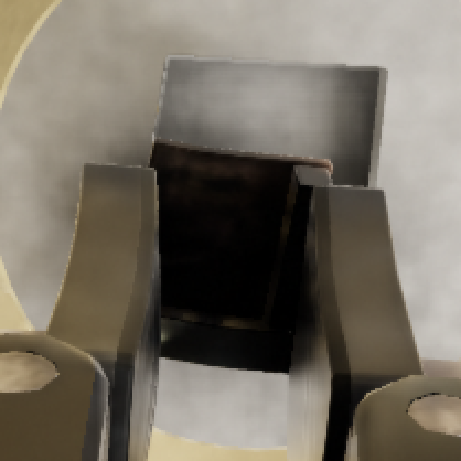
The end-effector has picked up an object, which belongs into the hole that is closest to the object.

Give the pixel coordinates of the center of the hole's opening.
(261, 190)
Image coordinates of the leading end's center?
(221, 245)
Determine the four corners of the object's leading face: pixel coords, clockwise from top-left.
(148, 130), (331, 158), (290, 353), (117, 329)
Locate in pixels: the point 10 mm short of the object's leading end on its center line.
(223, 289)
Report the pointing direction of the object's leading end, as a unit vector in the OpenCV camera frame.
[-0.05, -0.40, 0.92]
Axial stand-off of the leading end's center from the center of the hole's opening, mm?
Unclear from nearly end-on: about 0 to 7 mm. A side view would help.
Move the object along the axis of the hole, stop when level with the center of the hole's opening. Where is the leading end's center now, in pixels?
(221, 237)
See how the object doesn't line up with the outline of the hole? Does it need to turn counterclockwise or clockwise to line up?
counterclockwise
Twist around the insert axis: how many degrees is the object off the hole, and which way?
4.7°, clockwise
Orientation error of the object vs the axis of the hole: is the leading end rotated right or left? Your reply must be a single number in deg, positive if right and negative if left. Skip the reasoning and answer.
-0.4
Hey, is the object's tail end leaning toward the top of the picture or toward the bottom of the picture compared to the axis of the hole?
down
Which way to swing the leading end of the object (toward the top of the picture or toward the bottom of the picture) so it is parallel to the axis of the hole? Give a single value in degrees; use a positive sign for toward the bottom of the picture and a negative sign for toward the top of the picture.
+12.4
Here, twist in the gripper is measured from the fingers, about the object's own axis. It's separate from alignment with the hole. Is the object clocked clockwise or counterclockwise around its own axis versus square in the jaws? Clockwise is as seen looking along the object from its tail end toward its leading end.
clockwise
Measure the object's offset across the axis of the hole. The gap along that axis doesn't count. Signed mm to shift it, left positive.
-4 mm
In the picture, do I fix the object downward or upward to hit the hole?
Fix it upward in the picture.
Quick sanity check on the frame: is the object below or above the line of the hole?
Below
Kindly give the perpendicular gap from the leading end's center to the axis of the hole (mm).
6
